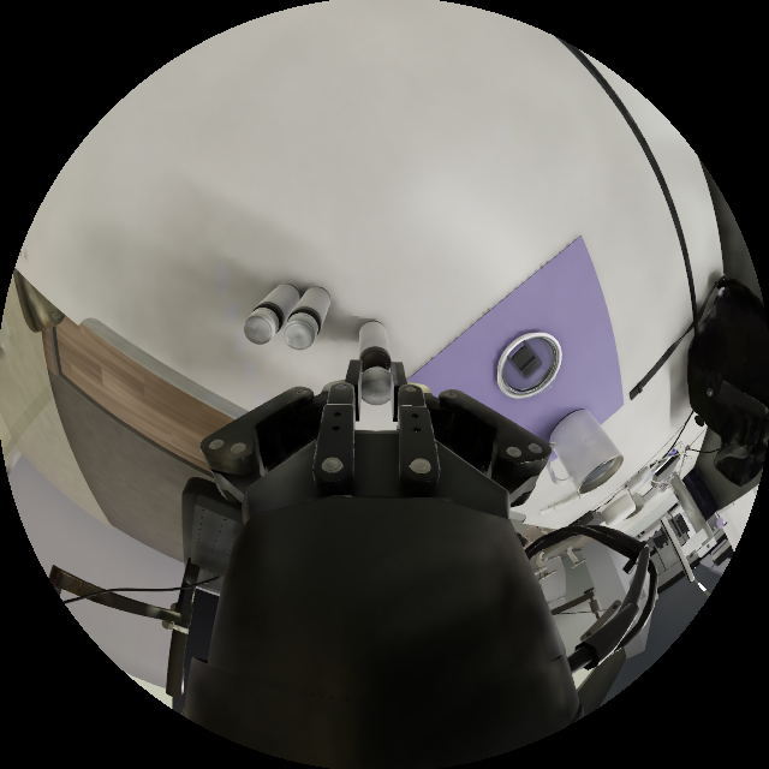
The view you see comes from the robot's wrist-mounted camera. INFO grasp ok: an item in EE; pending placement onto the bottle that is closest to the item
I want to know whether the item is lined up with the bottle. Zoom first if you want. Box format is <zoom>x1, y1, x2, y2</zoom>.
<zoom>320, 320, 450, 450</zoom>
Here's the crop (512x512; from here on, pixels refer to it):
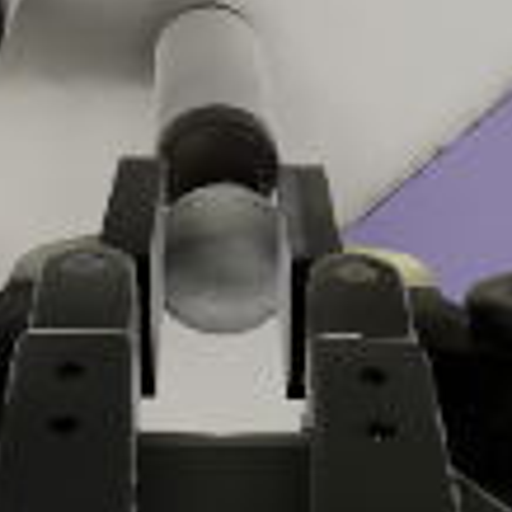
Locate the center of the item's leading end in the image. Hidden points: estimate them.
[223, 236]
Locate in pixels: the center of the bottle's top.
[219, 200]
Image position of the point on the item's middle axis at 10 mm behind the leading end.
[222, 274]
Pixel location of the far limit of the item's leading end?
[227, 286]
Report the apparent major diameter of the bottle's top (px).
89
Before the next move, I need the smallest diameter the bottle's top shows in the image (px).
75
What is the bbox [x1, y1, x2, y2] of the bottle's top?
[174, 162, 263, 238]
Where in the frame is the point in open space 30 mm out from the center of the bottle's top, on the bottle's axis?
[226, 304]
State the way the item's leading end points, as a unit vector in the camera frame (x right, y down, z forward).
[-0.01, -0.61, 0.79]
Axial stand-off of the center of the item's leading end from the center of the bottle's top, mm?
14.3 mm
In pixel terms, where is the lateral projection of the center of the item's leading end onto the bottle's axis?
[222, 246]
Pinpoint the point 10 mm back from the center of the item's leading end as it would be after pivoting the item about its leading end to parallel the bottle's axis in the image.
[225, 272]
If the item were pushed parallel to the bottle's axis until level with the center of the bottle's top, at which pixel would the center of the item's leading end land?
[219, 191]
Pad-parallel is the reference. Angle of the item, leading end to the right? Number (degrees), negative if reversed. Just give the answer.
0
